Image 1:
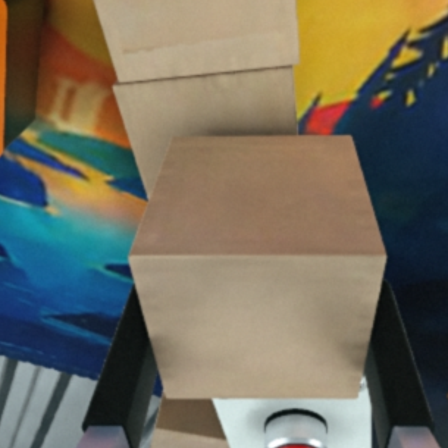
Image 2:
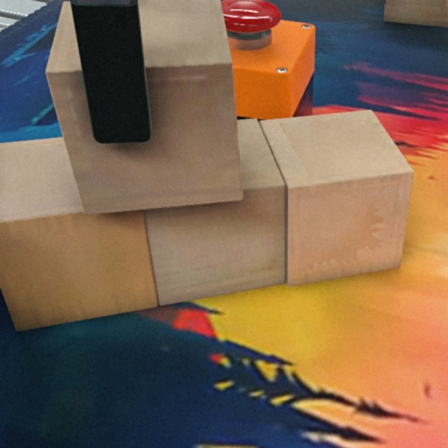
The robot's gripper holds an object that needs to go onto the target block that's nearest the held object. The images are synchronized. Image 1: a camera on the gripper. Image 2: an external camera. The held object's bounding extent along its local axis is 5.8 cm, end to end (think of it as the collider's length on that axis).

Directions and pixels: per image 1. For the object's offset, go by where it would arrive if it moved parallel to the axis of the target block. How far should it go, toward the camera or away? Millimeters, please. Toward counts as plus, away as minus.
+14 mm

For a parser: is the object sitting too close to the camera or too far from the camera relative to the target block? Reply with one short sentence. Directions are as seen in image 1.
It is too far from the camera.

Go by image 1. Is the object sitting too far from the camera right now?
Yes

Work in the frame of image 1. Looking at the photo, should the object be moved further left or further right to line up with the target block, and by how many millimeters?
Further left, 19 mm

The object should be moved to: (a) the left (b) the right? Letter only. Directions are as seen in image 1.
a

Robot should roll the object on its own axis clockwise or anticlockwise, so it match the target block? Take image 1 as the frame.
anticlockwise
